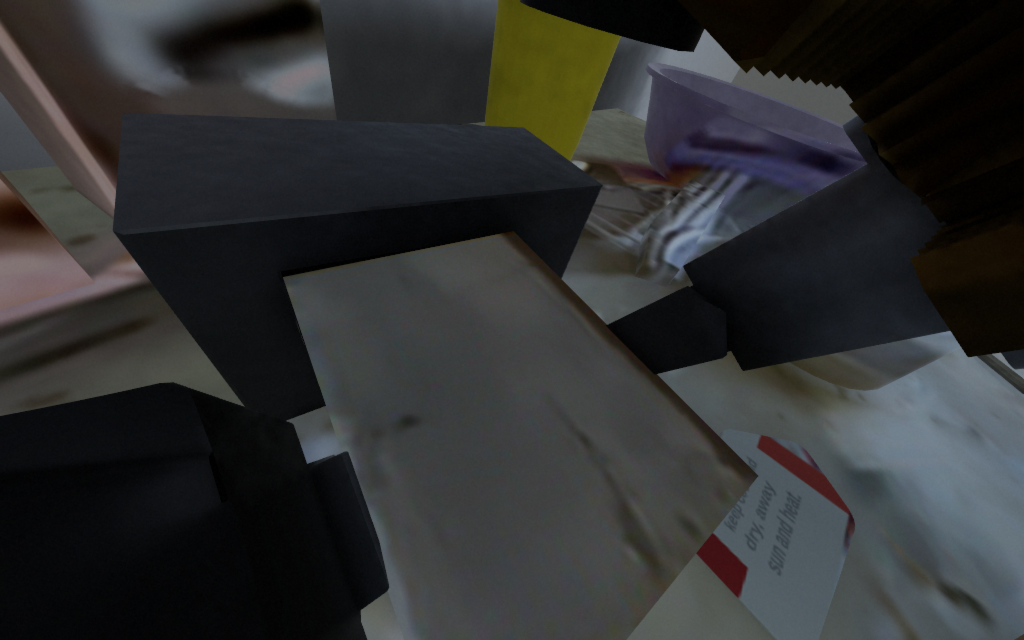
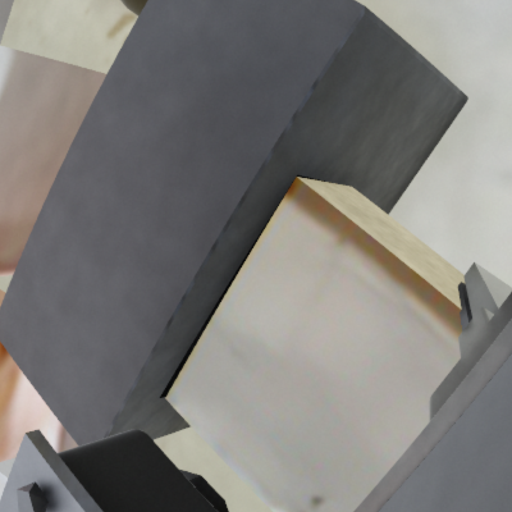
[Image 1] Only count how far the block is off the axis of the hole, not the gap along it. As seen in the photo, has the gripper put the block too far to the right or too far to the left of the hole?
It has put it too far to the right.
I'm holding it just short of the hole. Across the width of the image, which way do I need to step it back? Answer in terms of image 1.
To the left.
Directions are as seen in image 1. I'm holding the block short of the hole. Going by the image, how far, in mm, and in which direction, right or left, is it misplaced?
0.8 mm, right
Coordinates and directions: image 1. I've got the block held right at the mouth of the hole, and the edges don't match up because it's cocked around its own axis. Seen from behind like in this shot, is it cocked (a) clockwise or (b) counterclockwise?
b
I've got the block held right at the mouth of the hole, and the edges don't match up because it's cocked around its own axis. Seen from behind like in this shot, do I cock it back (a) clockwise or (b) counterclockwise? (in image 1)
a
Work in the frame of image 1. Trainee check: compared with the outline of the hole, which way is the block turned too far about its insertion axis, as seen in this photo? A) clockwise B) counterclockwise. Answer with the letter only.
B
